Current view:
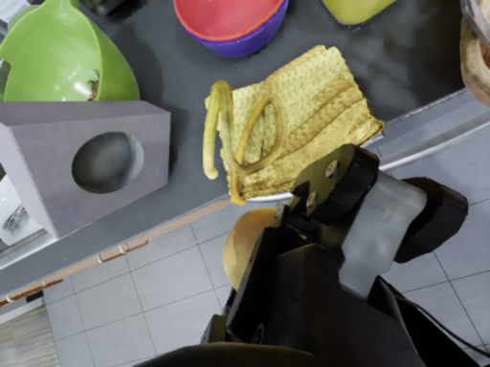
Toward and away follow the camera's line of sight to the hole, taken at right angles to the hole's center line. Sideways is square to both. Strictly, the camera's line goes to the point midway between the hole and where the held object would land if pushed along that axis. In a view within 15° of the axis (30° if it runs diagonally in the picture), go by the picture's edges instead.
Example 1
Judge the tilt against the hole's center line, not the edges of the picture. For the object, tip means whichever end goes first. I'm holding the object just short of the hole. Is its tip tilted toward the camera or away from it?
Toward the camera.

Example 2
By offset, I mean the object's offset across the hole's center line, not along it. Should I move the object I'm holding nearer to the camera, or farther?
I should move it farther.
